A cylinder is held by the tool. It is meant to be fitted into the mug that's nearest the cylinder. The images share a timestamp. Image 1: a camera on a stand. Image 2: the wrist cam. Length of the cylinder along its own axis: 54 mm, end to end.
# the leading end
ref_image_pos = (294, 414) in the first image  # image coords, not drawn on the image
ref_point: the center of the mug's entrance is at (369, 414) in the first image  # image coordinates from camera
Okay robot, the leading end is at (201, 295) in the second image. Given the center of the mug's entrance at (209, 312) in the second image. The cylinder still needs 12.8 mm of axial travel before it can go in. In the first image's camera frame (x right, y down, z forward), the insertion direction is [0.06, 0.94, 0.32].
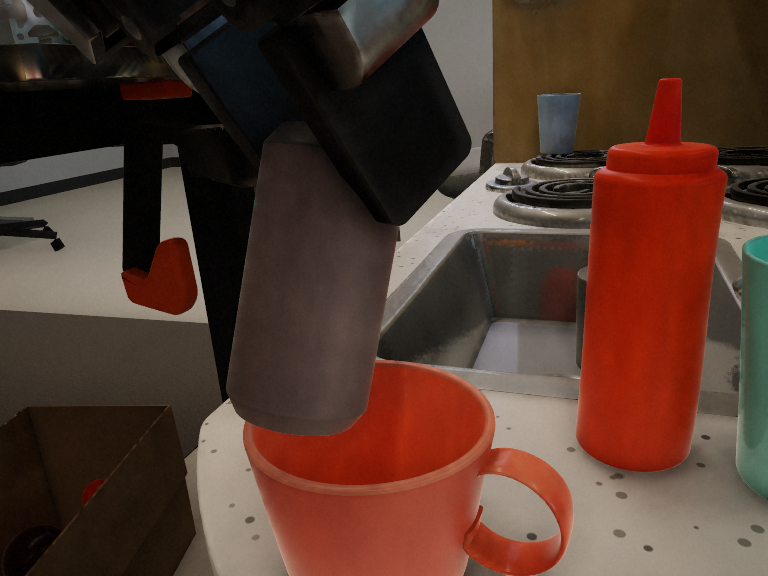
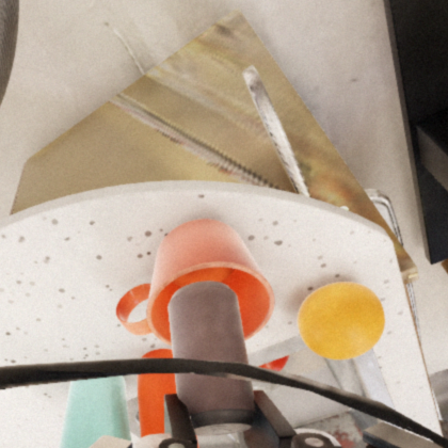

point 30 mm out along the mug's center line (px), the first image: (359, 293)
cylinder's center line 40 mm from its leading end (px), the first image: (328, 211)
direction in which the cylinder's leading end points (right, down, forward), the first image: [-0.17, 0.98, 0.09]
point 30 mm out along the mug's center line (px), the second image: (219, 363)
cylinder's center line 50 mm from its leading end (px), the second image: (217, 418)
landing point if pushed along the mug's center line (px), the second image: (197, 274)
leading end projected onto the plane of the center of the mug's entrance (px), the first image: (301, 470)
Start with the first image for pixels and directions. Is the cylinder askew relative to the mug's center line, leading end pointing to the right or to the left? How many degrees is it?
left, 15 deg
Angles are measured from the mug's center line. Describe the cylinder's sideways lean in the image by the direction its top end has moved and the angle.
Right, 15°
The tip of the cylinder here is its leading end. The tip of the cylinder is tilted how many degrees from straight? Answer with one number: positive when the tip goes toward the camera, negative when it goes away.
+12°
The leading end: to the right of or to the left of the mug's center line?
left
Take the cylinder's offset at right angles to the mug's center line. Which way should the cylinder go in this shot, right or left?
It should go right.
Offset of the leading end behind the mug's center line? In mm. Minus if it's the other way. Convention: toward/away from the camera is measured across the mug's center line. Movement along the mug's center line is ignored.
-18.7
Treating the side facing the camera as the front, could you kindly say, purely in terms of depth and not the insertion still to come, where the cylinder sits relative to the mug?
In front of it
